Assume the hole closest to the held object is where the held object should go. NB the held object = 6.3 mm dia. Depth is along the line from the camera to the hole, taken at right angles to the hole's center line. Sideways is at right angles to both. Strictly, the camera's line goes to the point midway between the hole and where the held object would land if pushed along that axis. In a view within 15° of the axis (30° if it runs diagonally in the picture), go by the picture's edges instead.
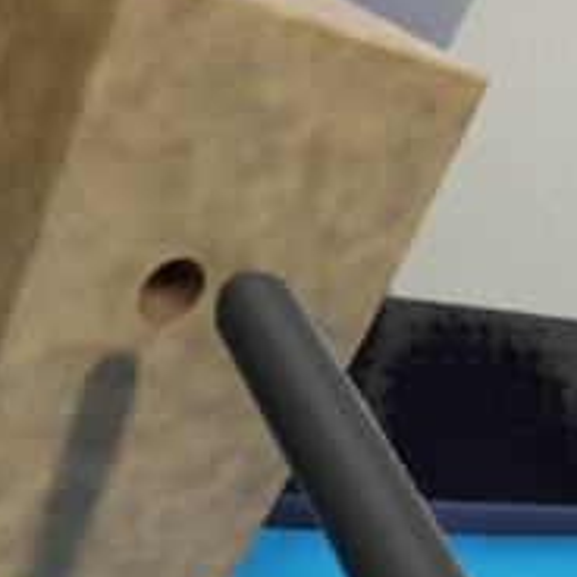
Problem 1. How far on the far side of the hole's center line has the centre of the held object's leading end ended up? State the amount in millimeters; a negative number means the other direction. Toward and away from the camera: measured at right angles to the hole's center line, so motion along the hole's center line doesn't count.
-10.0

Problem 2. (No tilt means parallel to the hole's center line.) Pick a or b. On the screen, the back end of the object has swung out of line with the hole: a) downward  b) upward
a

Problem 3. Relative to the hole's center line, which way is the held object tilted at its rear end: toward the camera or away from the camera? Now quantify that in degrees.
toward, 3°

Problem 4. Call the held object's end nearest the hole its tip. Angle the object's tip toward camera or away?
toward

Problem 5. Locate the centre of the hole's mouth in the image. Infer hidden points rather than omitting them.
(171, 291)

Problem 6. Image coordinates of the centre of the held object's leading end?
(239, 284)

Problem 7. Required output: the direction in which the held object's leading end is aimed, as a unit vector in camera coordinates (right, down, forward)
[-0.27, -0.70, 0.66]

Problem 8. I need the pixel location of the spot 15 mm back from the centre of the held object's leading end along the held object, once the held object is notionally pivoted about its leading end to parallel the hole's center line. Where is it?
(365, 407)

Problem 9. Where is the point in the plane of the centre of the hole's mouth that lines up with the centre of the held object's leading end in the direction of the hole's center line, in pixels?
(150, 200)
